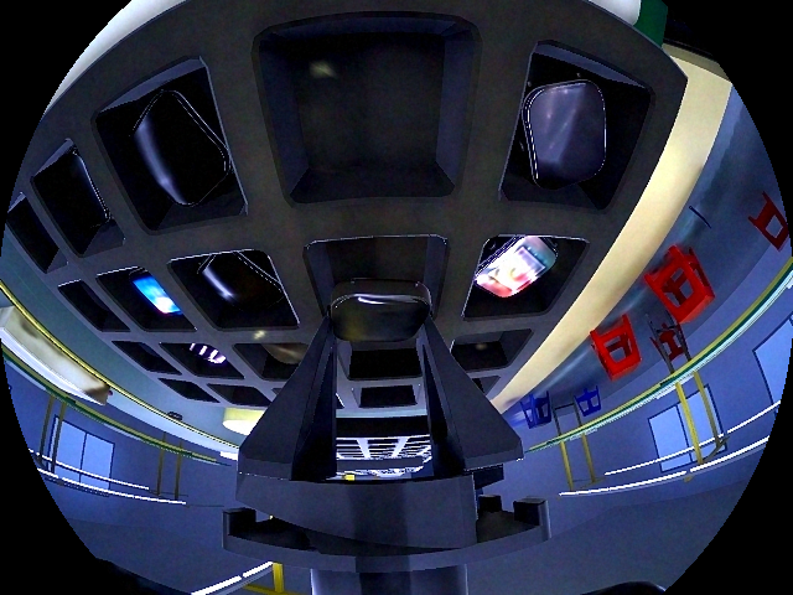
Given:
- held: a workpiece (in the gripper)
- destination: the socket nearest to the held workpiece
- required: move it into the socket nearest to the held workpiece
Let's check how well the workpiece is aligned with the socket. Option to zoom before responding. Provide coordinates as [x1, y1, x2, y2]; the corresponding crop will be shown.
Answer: [250, 160, 500, 410]
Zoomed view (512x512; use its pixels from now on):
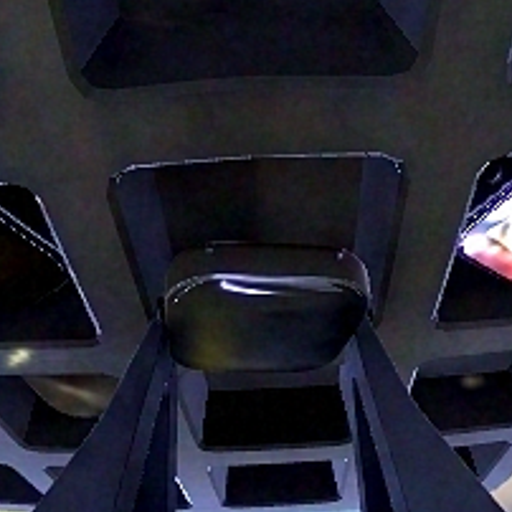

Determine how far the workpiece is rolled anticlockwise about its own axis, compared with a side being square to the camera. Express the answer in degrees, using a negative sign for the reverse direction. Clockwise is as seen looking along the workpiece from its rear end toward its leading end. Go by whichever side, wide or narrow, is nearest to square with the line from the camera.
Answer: -8

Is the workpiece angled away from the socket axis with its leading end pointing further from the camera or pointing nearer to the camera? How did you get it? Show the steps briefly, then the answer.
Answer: If it were straight, the workpiece would be seen about 52° from end-on
It's seen about 63° from end-on
Its rear end leans 63 - 52 = 11° further from the camera, so its leading end points nearer to the camera
=> Nearer
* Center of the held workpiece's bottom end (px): (259, 289)
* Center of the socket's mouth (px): (262, 266)
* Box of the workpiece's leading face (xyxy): [177, 232, 365, 329]
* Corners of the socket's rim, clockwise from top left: (99, 168), (414, 153), (376, 335), (158, 347)
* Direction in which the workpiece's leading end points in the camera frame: [-0.06, -0.88, 0.47]
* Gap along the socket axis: 6.6 mm
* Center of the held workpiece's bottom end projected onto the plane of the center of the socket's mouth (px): (258, 267)
